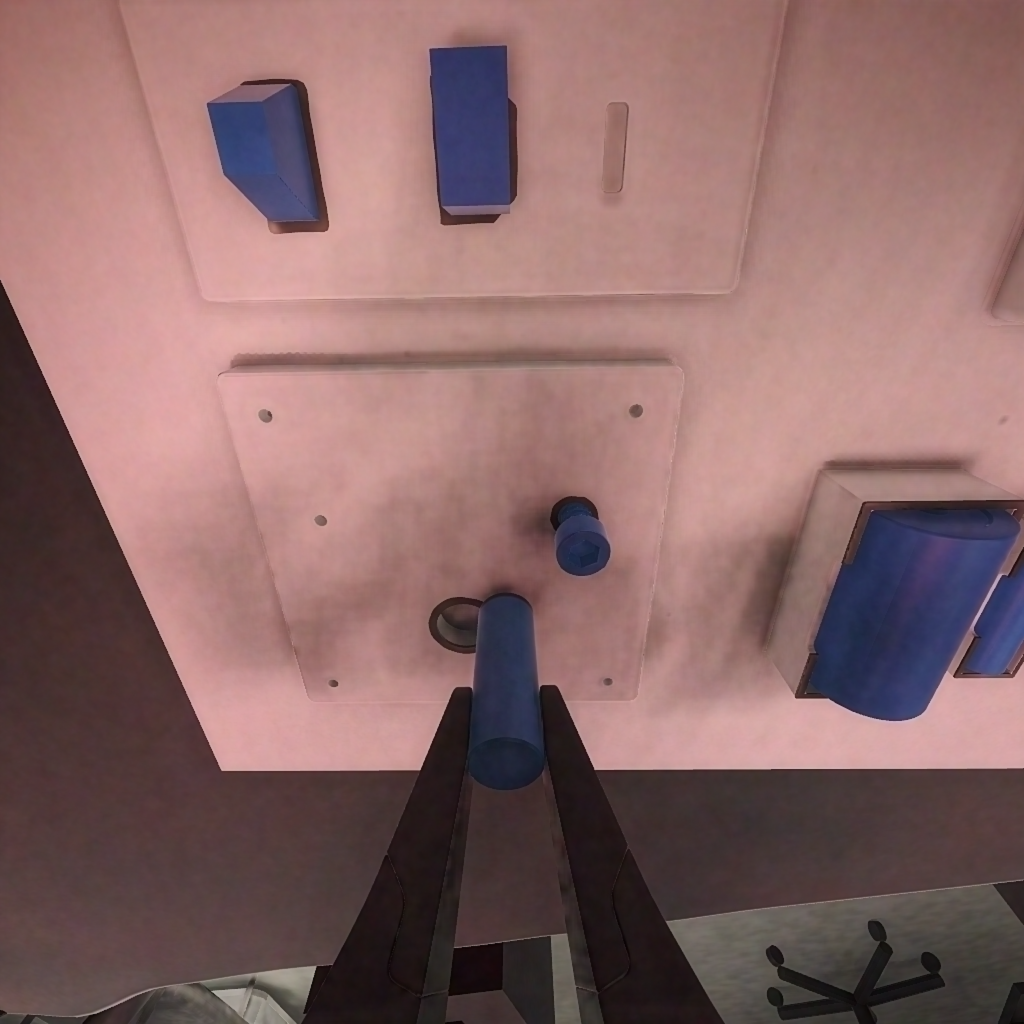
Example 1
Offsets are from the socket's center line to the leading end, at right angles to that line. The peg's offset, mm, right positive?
12 mm

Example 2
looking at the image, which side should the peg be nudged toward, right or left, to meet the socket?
left

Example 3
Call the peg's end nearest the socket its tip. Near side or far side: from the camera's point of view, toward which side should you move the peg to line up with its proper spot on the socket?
Far side

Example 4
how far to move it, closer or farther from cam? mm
farther, 8 mm
